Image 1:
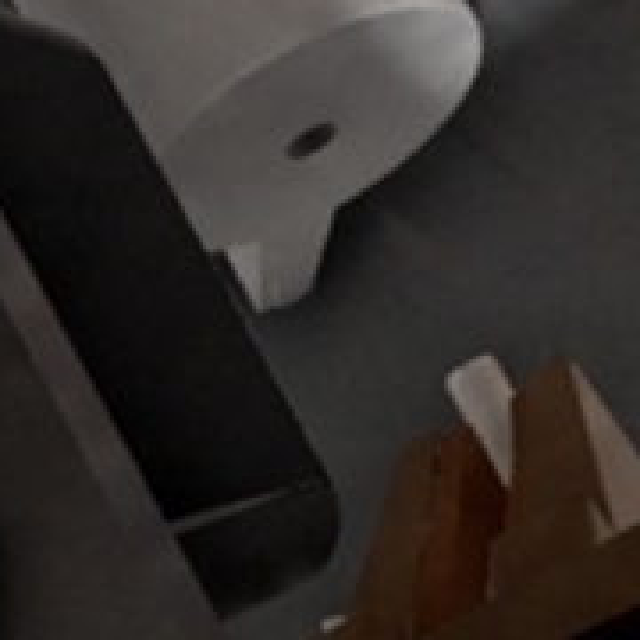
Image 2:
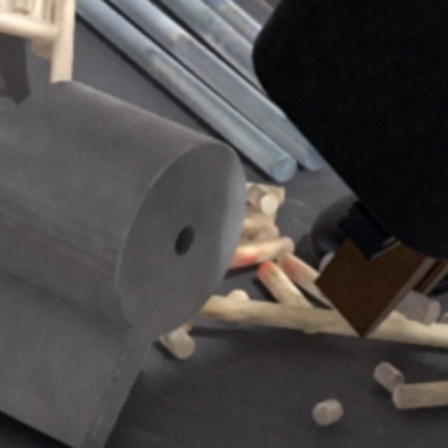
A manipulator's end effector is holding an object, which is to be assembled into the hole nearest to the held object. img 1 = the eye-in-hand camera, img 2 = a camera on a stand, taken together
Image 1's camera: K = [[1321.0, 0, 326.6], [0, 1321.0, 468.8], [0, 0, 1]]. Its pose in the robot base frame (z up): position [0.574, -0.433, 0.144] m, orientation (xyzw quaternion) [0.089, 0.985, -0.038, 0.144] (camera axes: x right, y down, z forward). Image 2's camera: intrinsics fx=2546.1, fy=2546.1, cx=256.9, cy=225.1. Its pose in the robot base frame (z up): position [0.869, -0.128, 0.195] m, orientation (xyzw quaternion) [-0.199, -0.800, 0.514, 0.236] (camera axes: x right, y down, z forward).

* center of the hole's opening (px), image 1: [311, 141]
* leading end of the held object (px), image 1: [468, 368]
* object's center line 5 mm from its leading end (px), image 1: [494, 416]
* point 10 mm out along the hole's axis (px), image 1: [359, 225]
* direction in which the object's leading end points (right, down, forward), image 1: [-0.45, -0.88, 0.16]
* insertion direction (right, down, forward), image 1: [-0.47, -0.86, 0.19]
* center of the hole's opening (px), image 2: [184, 240]
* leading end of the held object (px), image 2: [326, 264]
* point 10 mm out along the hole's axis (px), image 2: [227, 259]
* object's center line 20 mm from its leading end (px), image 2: [416, 306]
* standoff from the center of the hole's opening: 29.1 mm
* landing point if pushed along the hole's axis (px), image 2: [199, 208]
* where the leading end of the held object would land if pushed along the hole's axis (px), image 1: [318, 107]
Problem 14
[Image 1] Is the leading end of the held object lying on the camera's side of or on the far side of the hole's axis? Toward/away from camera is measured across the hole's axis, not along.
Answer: camera's side
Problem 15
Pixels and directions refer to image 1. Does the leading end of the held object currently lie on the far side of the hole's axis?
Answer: no
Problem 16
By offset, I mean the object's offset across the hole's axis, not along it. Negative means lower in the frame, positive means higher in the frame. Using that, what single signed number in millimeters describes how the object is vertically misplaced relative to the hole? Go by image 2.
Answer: +6.5 mm
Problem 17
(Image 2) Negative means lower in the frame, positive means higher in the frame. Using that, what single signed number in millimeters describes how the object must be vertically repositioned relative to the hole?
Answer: -6.5 mm
